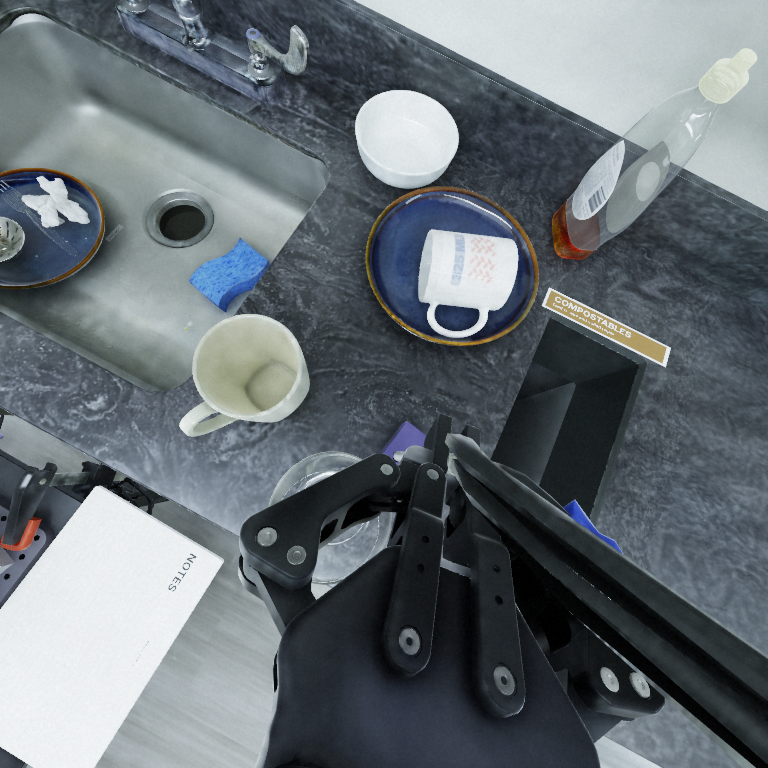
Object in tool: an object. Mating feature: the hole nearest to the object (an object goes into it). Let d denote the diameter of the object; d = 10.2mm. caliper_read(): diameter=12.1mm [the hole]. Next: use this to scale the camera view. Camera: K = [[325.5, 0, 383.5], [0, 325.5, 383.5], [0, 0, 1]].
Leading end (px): (398,456)
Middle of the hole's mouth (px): (398,456)
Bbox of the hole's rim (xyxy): [392, 451, 404, 462]
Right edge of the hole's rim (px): (404,456)
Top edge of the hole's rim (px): (398,451)
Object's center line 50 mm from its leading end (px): (405,457)
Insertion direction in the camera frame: [-0.10, 0.22, 0.97]
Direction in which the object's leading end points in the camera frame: [-0.08, 0.20, 0.98]
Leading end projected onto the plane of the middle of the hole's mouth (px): (398,456)
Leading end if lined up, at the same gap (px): (398,456)

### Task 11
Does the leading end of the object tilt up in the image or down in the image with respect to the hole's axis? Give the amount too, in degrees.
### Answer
Up, 1°

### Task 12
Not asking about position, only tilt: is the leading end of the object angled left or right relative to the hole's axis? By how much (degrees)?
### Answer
Right, 1°
